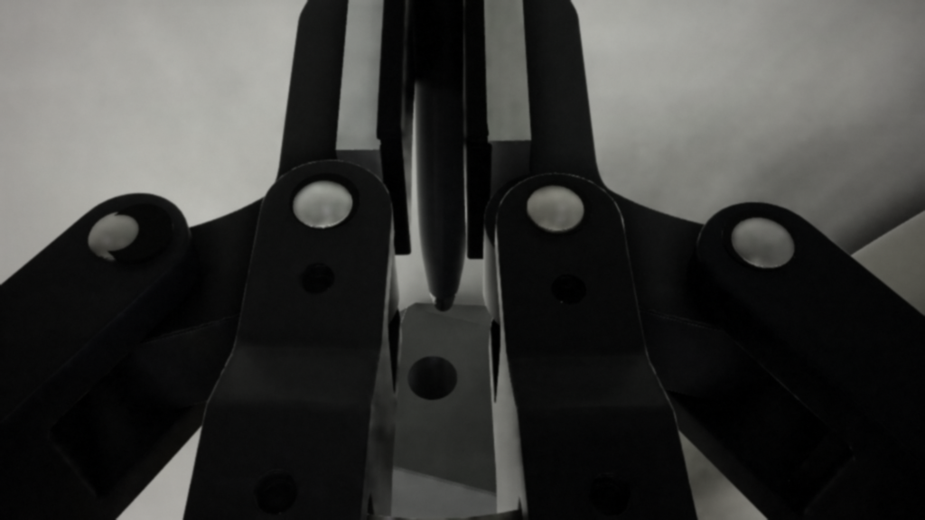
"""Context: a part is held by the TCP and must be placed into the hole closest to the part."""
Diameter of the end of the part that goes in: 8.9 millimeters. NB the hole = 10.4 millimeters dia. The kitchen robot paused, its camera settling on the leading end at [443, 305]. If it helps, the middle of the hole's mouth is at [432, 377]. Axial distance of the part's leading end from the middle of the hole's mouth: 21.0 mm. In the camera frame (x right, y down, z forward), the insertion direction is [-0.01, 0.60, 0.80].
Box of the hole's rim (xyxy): [407, 356, 457, 399]
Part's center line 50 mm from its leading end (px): [445, 125]
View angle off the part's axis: 32°
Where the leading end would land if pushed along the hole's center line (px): [443, 360]
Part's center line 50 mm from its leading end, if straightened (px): [441, 119]
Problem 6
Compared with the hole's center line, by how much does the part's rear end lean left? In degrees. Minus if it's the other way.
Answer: -1
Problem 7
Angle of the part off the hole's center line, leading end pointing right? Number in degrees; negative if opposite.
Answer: -1
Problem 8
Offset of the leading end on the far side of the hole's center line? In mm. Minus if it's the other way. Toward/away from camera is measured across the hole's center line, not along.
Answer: 4
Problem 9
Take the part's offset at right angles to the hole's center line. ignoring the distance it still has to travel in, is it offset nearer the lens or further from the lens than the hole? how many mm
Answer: further from the lens, 4 mm
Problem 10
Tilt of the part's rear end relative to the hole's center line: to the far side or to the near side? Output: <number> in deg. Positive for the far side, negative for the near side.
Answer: -1
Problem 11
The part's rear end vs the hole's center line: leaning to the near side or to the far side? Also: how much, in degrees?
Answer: Near side, 1°
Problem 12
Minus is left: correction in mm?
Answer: -2 mm
